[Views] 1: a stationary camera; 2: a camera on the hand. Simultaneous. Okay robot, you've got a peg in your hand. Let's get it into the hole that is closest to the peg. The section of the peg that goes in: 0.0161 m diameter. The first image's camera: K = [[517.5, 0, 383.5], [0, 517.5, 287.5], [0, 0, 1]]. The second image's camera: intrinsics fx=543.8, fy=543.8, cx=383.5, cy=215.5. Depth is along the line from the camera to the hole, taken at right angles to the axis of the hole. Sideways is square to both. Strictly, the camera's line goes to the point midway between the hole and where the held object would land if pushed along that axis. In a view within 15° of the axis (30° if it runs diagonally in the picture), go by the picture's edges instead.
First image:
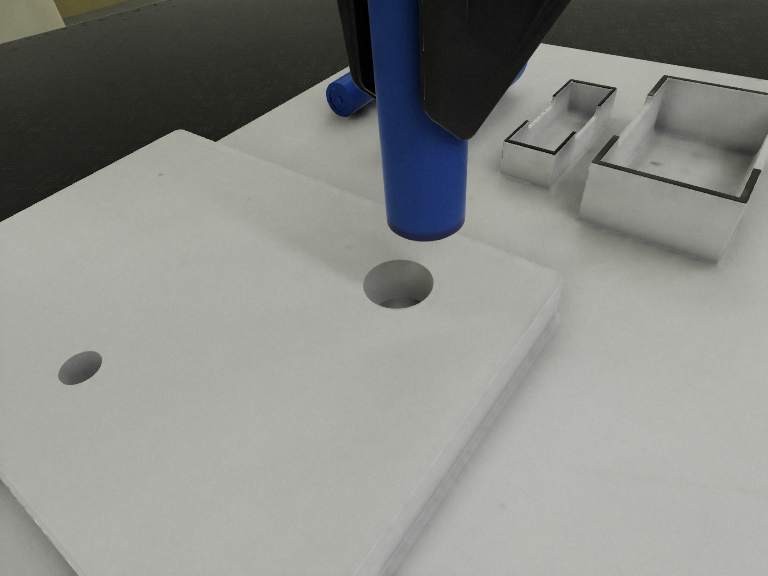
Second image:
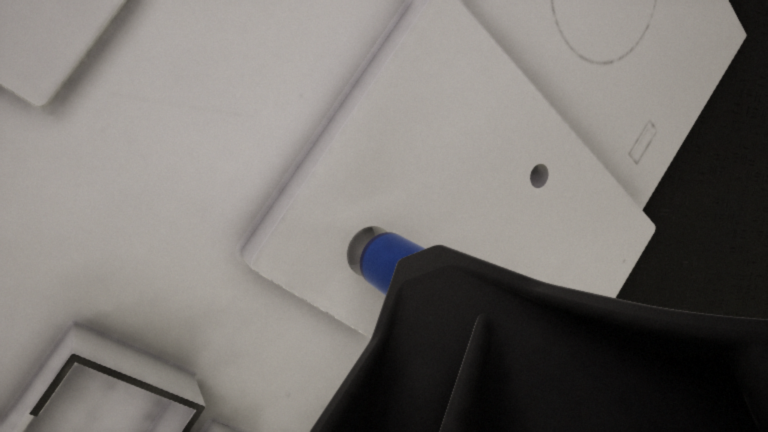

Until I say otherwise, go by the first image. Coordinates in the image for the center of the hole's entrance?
x=398, y=282

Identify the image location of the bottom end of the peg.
x=425, y=219

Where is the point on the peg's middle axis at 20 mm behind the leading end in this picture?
x=423, y=127

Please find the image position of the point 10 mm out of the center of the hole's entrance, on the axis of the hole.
x=395, y=251

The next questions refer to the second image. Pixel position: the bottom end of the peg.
x=384, y=259

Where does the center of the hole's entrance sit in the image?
x=371, y=251

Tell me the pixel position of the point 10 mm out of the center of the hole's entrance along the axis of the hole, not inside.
x=385, y=260

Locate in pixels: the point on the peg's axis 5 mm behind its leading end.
x=393, y=264

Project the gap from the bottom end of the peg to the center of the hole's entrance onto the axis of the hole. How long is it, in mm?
21.8 mm

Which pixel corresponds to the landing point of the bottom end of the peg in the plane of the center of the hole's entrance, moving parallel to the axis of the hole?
x=352, y=240

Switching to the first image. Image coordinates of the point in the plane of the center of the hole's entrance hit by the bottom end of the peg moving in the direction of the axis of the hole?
x=427, y=294

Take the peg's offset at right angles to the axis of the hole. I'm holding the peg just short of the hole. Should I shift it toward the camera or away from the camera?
I should shift it away from the camera.

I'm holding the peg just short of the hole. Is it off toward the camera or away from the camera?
It's off toward the camera.

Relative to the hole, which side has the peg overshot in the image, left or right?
Right

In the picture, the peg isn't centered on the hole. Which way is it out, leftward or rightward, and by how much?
Rightward, 6.9 mm

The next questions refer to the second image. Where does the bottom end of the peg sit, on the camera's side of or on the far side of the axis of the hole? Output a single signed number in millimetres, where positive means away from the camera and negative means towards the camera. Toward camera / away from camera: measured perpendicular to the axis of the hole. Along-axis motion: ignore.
-8.2

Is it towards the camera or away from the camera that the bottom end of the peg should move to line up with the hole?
Away
